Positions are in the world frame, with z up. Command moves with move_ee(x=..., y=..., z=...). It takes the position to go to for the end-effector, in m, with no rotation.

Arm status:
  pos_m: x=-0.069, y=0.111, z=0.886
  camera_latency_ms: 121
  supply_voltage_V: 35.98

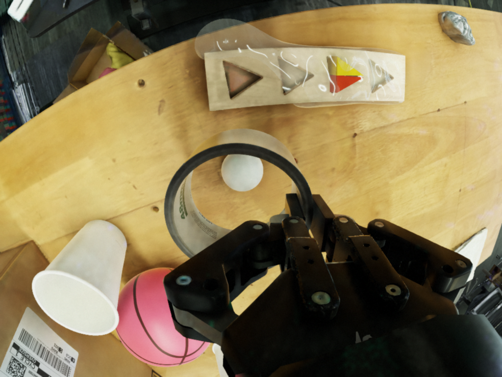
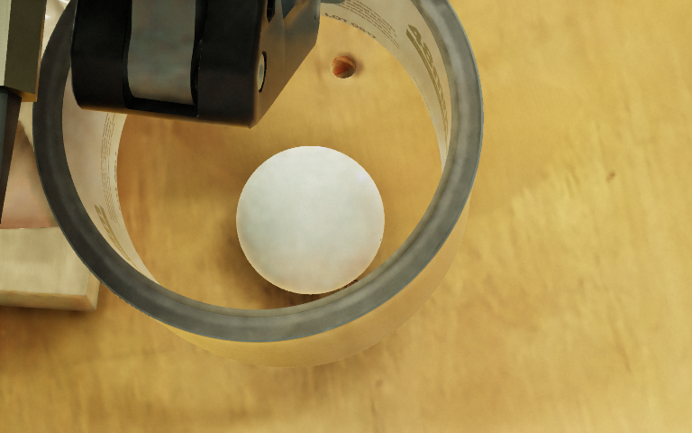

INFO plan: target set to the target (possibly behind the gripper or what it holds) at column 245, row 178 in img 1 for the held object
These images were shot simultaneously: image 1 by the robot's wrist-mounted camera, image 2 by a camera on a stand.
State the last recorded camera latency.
121 ms
